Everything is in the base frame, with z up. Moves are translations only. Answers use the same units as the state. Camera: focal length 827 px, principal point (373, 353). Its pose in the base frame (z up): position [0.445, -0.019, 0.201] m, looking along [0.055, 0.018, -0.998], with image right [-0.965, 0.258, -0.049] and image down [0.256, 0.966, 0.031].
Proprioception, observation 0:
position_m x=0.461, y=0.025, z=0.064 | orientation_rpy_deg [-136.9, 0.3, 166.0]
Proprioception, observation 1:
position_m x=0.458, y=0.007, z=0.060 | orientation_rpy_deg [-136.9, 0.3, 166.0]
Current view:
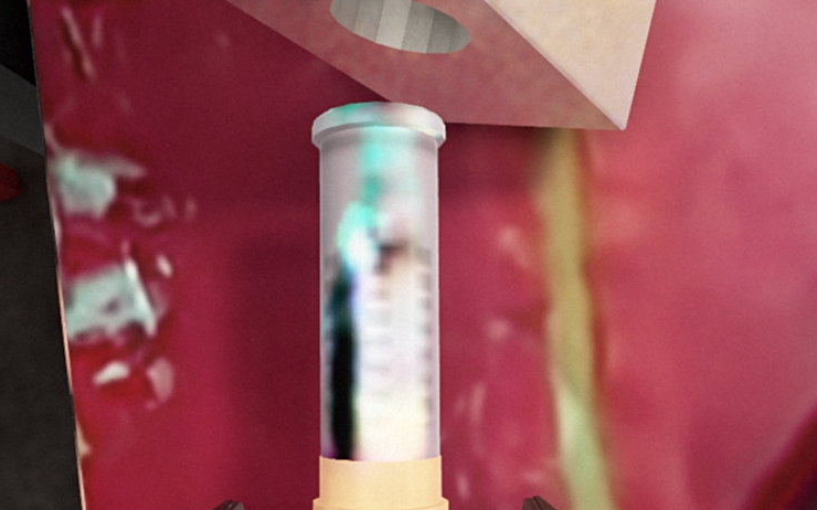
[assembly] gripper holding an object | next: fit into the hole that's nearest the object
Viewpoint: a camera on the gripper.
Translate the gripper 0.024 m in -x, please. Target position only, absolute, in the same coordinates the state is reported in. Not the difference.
x=0.434, y=0.007, z=0.060
